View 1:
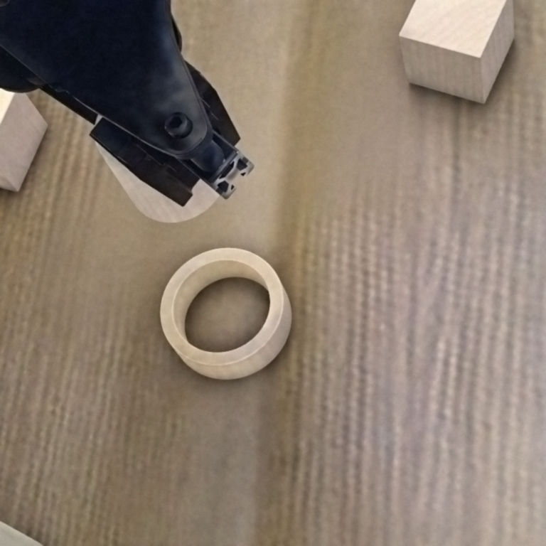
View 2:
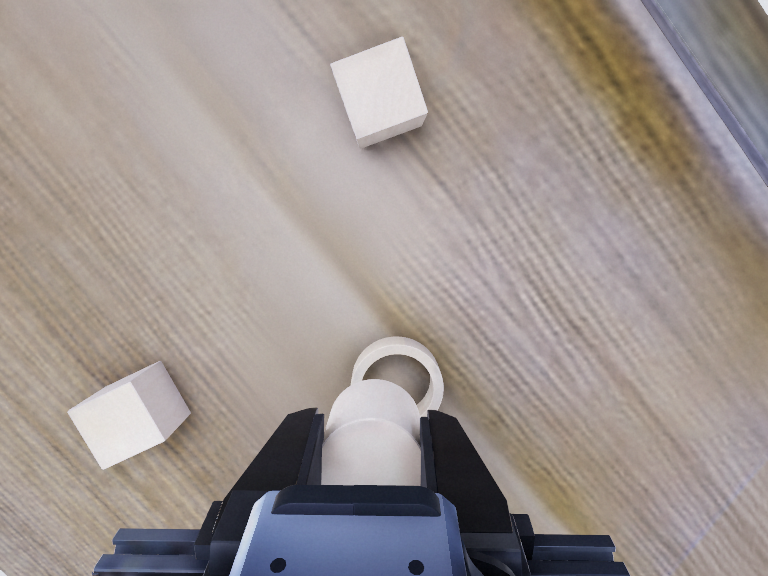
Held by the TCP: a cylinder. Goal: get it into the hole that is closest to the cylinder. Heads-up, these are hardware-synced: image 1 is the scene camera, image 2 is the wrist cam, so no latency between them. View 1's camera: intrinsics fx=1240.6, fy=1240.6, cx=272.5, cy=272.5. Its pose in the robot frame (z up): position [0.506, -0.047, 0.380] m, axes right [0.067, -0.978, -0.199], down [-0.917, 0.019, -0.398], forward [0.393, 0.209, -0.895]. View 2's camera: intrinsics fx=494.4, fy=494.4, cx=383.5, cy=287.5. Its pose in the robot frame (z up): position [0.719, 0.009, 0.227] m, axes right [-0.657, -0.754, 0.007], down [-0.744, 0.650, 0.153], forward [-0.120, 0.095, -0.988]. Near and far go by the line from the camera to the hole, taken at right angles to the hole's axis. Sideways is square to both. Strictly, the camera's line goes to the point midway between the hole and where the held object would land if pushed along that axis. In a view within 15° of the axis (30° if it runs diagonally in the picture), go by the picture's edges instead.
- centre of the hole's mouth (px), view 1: [220, 304]

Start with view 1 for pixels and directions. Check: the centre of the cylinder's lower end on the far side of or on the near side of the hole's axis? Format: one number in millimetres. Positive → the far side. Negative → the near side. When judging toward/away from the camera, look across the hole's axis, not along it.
+12

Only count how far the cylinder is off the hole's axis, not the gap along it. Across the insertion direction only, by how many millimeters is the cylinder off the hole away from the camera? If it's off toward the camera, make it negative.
+12 mm
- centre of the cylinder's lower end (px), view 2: [374, 422]
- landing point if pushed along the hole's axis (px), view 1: [226, 263]
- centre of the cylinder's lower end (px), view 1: [177, 177]
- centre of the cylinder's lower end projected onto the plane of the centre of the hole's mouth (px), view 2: [376, 364]

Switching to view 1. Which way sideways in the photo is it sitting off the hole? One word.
right

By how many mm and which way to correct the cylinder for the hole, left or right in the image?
9 mm left
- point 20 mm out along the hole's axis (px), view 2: [398, 407]
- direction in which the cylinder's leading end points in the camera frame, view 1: [0.21, 0.42, 0.88]
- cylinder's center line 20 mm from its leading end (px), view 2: [372, 452]

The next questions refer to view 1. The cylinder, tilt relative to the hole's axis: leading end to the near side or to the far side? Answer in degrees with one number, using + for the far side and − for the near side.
-1
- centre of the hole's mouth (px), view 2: [397, 389]
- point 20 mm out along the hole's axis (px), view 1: [205, 281]
